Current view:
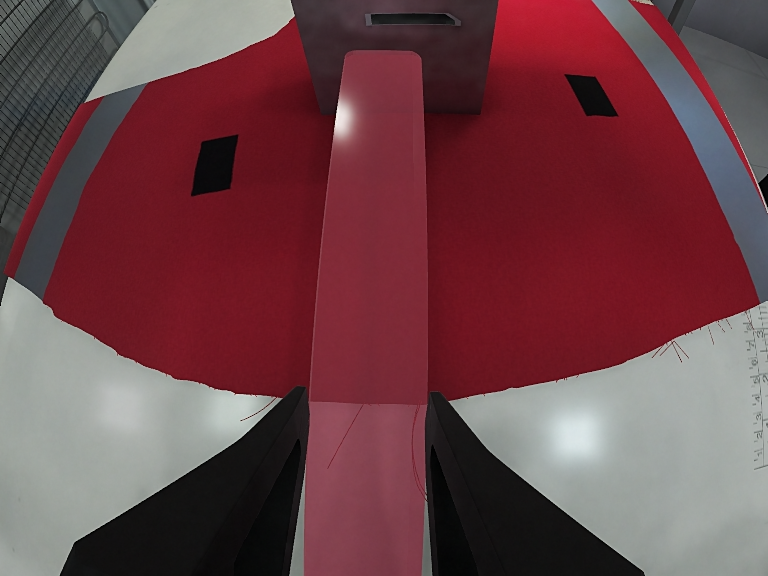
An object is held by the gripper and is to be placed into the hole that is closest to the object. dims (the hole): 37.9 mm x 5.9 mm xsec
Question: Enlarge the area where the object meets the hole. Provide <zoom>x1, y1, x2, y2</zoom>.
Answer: <zoom>200, 0, 540, 340</zoom>
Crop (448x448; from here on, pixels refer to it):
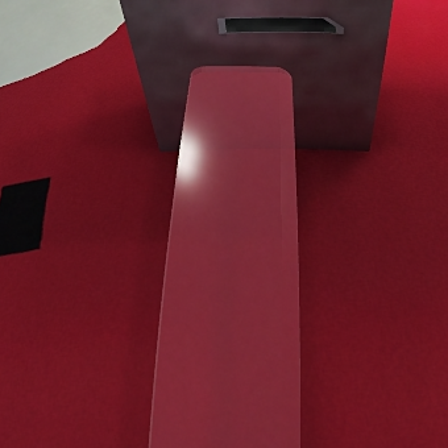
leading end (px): [241, 69]
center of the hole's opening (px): [281, 24]
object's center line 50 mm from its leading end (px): [236, 170]
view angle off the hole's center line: 31 degrees
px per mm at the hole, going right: 2.9
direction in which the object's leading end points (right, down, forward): [0.03, -0.95, 0.32]
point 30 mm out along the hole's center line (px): [281, 72]
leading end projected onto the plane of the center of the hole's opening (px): [242, 56]
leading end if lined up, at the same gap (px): [281, 36]
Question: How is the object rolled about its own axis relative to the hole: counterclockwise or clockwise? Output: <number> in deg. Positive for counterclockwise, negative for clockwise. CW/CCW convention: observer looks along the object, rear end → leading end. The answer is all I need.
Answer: -3
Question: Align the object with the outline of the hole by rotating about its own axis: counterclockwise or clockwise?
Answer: counterclockwise
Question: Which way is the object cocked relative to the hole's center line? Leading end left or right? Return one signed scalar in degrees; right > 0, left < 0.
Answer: -1
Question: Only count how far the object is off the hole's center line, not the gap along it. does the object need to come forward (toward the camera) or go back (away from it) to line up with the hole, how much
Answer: forward, 14.9 mm
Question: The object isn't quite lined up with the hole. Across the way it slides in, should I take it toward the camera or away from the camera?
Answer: toward
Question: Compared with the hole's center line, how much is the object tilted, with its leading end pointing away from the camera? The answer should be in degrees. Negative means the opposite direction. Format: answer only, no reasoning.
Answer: -2
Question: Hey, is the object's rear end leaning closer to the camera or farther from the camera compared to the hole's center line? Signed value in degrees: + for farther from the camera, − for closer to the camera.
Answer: 2
